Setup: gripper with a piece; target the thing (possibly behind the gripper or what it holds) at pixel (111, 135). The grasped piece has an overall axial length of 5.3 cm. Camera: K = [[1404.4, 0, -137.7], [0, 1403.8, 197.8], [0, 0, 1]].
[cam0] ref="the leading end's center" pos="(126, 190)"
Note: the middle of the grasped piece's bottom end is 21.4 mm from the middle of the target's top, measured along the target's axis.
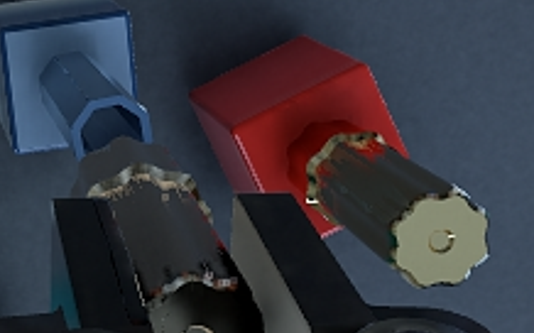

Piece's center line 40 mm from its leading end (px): (175, 296)
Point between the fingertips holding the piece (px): (168, 269)
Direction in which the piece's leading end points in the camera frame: [0.03, -0.32, 0.95]
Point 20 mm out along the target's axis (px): (133, 163)
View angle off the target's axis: 15°
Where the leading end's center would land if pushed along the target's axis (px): (104, 158)
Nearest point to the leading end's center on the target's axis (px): (134, 165)
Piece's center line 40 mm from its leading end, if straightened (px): (183, 271)
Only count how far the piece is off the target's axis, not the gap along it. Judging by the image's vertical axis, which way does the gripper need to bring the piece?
Up
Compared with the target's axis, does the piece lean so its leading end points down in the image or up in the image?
Up
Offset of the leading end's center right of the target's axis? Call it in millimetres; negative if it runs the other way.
-1.0
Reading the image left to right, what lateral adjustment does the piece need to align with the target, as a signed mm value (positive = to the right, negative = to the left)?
+1.0 mm
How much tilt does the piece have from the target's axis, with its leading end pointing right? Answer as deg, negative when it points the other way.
1
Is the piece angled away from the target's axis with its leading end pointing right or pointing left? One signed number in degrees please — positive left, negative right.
-1
